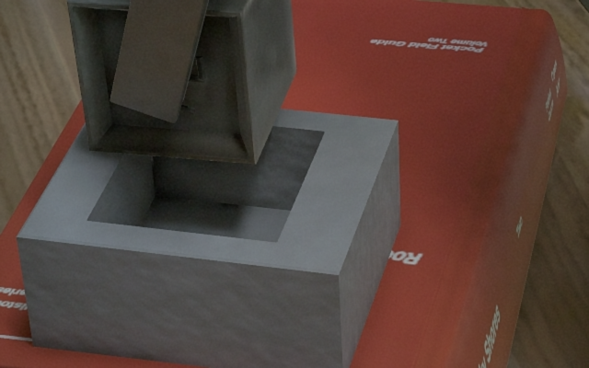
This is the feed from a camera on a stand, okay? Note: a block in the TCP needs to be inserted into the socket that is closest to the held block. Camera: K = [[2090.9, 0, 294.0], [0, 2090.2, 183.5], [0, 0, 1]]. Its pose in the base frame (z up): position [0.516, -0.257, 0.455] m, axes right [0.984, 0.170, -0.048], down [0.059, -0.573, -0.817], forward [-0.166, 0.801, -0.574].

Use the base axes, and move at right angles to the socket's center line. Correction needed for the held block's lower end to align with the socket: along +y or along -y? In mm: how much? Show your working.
Move right ≈ 2.4 mm, along [0.97, 0.25, 0.00]
Move farther from the camera ≈ -34.5 mm, along [-0.25, 0.97, 0.00]
y: 2.4 × 0.25 + -34.5 × 0.97 = -32.9 mm
Answer: 32.9 mm -y
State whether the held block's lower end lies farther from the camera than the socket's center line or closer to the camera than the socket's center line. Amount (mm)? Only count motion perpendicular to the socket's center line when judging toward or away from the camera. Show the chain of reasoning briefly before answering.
Bottom at (195, 110), socket at (208, 174)
Gap along the axis ≈ 1.7 mm
Pushed straight in, it lands at (195, 114)
Its miss has a component of 61.2 px farther from the camera
Scale that way ≈ 1.77 px/mm
Offset = 61.2 / 1.77 = 34.6 mm
Answer: 34.6 mm farther
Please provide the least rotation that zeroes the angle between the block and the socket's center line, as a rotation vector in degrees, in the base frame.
[0, 1, 0]
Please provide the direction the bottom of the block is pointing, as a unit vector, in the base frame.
[0.02, 0.01, -1.00]
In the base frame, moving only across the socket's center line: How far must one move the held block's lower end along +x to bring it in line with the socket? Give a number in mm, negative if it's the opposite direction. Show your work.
Move right ≈ 2.4 mm, along [0.97, 0.25, 0.00]
Move farther from the camera ≈ -34.5 mm, along [-0.25, 0.97, 0.00]
x: 2.4 × 0.97 + -34.5 × -0.25 = 11.0 mm
Answer: +11.0
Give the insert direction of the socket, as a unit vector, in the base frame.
[0.00, 0.00, -1.00]
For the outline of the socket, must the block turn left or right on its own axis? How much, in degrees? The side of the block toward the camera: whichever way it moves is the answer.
1 deg left
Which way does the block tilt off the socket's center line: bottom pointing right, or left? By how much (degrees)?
1 deg right
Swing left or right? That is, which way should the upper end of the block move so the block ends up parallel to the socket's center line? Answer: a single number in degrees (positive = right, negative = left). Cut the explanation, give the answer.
+1
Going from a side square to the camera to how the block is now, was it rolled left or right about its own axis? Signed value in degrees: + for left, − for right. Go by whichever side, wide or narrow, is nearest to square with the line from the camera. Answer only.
+19
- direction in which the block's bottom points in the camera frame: [0.07, 0.82, 0.58]
